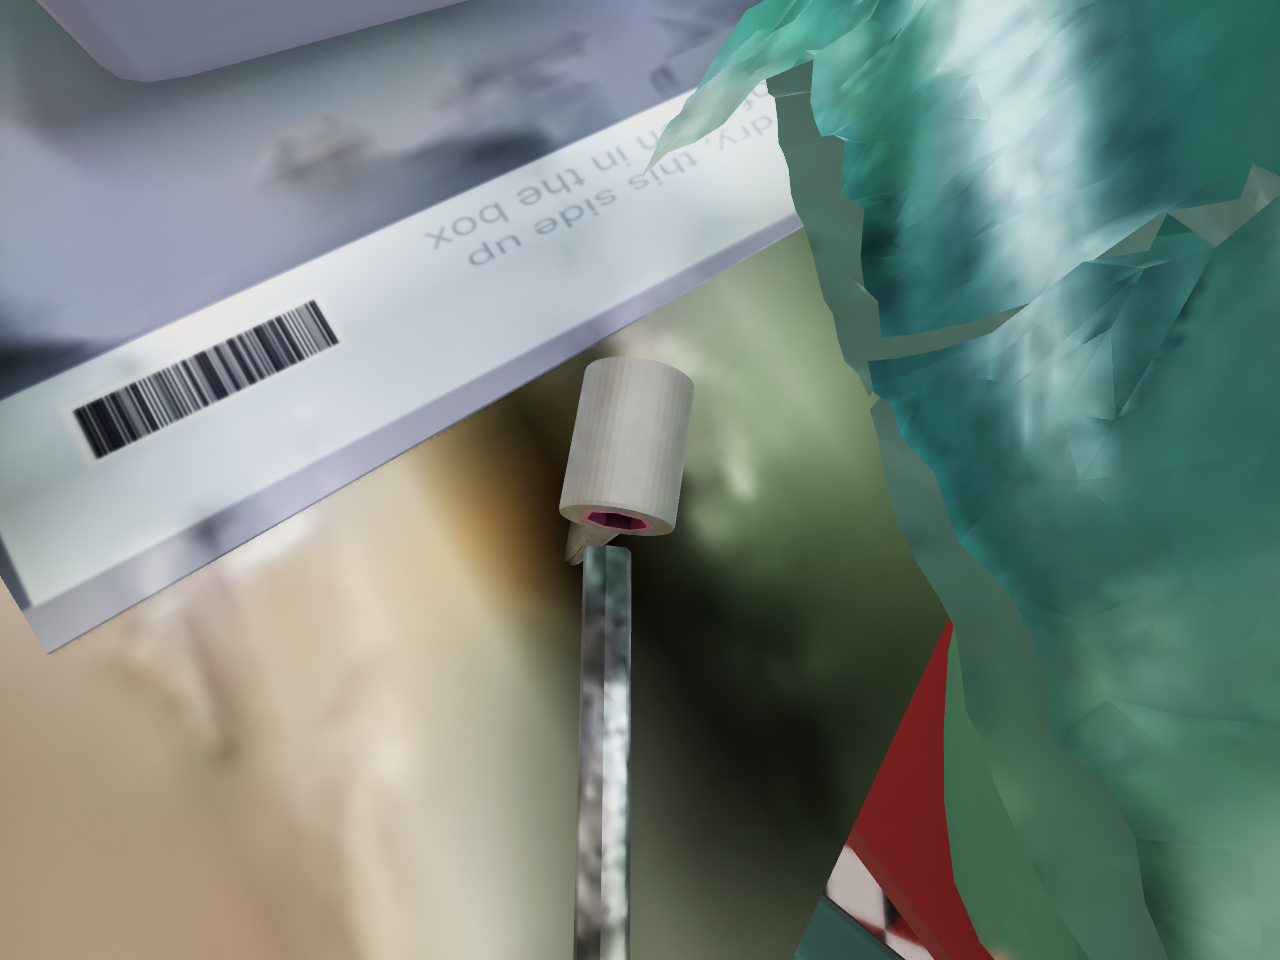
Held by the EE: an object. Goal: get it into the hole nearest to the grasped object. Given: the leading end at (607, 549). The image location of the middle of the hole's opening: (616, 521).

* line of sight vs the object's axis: 79.8°

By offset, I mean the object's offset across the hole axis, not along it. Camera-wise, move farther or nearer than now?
Farther
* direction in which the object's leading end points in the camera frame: [0.01, -0.96, 0.27]
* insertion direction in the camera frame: [0.15, -0.95, 0.28]
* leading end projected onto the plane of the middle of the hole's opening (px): (613, 513)
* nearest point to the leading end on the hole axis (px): (610, 555)
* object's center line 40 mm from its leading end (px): (601, 883)
